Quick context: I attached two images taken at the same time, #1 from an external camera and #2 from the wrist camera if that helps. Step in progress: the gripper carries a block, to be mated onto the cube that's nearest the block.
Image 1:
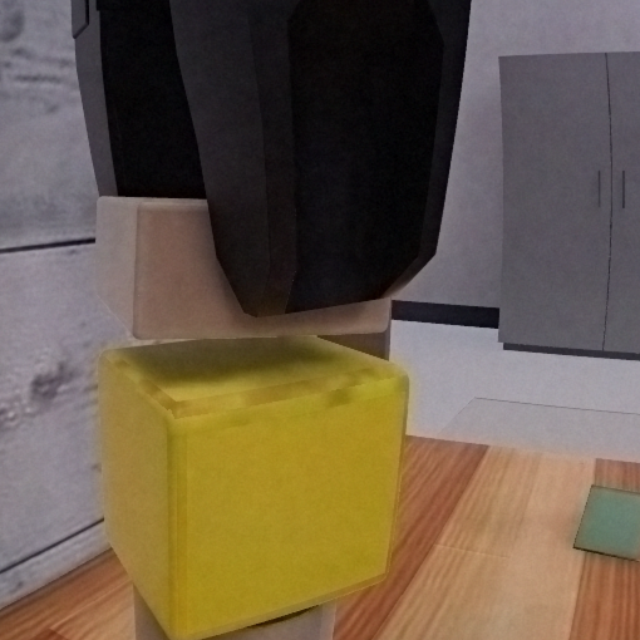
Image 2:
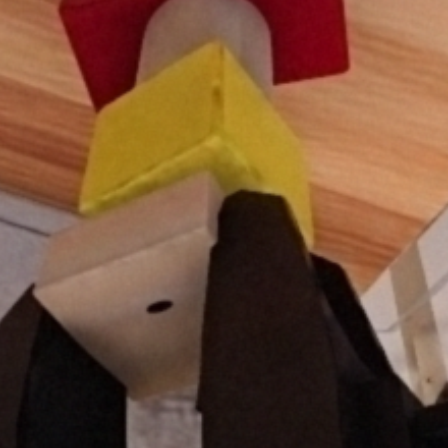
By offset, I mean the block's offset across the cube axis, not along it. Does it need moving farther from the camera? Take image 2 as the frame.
No.
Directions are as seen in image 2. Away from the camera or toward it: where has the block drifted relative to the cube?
Away from it
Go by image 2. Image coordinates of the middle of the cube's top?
[195, 232]
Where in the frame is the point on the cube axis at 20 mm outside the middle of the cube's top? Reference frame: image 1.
[244, 188]
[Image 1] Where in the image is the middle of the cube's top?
[245, 355]
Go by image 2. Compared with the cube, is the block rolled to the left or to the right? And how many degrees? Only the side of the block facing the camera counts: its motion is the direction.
right, 5.9°
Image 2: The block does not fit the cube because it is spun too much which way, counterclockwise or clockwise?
clockwise
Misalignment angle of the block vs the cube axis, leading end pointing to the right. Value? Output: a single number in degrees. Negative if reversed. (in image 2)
2.0
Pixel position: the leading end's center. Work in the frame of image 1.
[226, 313]
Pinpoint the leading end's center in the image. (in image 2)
[171, 263]
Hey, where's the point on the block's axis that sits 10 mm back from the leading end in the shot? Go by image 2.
[166, 307]
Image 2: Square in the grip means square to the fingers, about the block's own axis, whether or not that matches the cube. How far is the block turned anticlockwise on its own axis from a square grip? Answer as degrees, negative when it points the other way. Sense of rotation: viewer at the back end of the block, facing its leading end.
-5.7
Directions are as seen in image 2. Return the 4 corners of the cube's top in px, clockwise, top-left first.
[74, 212], [216, 135], [314, 253], [178, 310]
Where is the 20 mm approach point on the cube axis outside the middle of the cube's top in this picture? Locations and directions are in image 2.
[190, 327]
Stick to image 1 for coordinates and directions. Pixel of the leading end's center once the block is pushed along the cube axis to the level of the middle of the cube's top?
[226, 347]
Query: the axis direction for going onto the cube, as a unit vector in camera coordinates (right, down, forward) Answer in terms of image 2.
[0.10, -0.71, 0.70]
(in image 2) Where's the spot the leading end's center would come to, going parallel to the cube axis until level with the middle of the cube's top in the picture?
[173, 245]
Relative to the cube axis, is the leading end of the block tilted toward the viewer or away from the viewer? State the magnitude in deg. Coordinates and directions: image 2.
away, 2.7°
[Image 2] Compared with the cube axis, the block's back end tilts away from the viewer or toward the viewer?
toward
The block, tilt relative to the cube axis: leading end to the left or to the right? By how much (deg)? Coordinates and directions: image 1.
left, 3.1°
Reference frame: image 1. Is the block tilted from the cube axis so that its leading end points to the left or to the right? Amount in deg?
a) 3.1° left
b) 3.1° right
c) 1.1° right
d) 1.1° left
a
